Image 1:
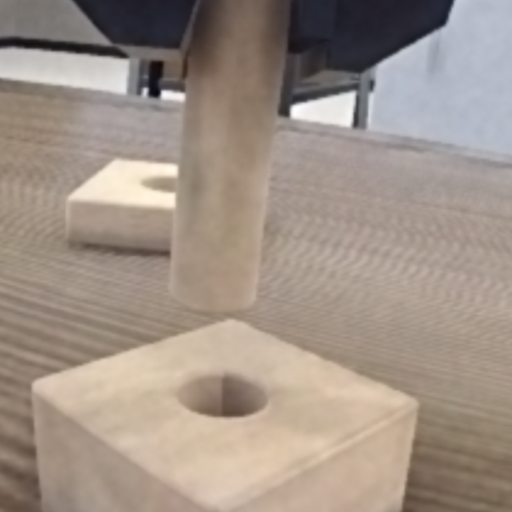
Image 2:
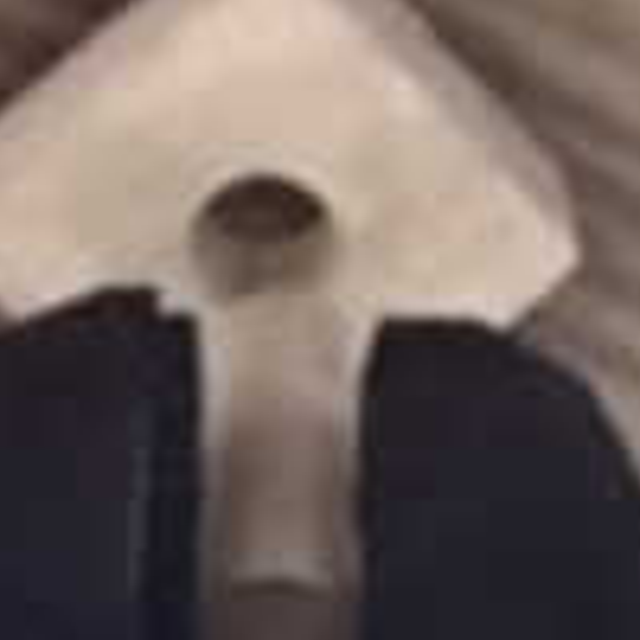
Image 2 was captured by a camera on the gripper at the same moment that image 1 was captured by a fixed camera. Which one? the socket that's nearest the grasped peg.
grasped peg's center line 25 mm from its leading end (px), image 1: (237, 54)
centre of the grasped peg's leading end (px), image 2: (287, 355)
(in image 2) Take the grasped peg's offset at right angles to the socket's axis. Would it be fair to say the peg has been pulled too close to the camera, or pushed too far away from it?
pushed
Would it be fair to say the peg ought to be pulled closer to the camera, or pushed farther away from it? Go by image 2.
pulled
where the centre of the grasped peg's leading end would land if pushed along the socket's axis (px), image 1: (208, 376)
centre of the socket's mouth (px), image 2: (264, 251)
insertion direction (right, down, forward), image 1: [-0.15, 0.94, 0.30]
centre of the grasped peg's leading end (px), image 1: (212, 298)
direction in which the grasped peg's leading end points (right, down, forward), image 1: [-0.18, 0.91, 0.37]
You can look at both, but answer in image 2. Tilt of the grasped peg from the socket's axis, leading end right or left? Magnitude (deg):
right, 0.7°
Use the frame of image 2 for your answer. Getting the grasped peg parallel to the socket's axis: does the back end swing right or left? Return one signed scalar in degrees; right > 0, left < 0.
+0.7
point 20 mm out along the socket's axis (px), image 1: (235, 203)
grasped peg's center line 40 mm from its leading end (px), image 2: (278, 614)
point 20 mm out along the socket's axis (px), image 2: (262, 379)
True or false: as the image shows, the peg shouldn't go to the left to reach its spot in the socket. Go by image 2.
False
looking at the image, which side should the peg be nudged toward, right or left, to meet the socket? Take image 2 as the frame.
left
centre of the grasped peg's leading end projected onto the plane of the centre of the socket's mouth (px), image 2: (287, 298)
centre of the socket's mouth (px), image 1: (222, 391)
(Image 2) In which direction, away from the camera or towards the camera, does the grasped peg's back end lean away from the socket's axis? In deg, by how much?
towards, 4.9°
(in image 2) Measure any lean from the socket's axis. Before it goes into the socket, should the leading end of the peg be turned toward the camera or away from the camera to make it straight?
toward
